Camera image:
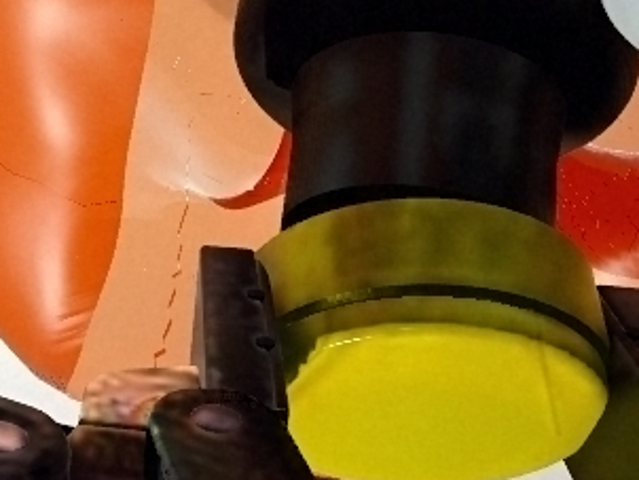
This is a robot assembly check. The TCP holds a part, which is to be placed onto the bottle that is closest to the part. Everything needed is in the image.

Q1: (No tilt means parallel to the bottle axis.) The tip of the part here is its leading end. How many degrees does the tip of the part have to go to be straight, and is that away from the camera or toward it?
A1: 7°, toward the camera
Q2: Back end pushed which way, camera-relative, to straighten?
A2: Away from the camera.
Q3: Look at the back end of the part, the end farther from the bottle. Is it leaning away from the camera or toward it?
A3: Toward it
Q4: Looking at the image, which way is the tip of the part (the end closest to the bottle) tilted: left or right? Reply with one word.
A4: left
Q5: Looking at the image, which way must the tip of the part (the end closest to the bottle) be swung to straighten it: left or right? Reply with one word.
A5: right
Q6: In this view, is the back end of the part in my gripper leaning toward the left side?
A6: No
